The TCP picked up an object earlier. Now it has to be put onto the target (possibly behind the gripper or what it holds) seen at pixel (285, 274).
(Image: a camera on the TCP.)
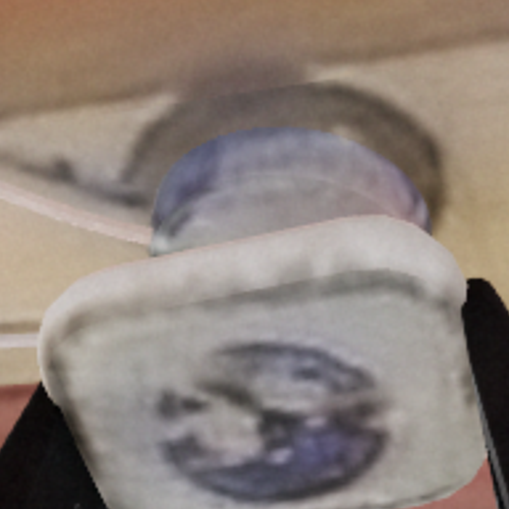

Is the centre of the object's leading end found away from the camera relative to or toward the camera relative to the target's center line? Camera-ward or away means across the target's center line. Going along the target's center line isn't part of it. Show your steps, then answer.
Leading end at [269, 354], target at [285, 274]
Gap along the axis ≈ 18.9 mm
Pushed straight on, it lands at [282, 227]
Its miss has a component of 47.1 px toward the camera
Scale that way ≈ 5.26 px/mm
Offset = 47.1 / 5.26 = 9.0 mm
Final answer: toward
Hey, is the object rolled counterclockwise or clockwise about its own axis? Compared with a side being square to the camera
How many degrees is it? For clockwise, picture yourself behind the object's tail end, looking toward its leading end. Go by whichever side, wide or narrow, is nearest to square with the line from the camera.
counterclockwise, 13 degrees
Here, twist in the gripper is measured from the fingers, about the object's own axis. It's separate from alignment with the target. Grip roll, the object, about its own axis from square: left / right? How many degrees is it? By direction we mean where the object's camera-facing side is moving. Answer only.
left, 2 degrees
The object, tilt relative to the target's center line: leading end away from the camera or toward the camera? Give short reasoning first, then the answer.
If it were straight, the object would be seen about 54° from end-on
It's seen about 44° from end-on
Its tail end leans 54 - 44 = 10° toward the camera, so its leading end points away from the camera
Final answer: away
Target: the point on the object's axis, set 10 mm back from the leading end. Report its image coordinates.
[270, 420]
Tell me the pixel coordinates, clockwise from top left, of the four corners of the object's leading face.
[32, 275], [431, 191], [485, 427], [135, 489]
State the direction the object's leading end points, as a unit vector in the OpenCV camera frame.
[0.02, -0.68, 0.74]
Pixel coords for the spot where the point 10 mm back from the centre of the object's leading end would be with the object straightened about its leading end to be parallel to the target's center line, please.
[261, 429]
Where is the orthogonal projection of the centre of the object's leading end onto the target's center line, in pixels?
[272, 400]
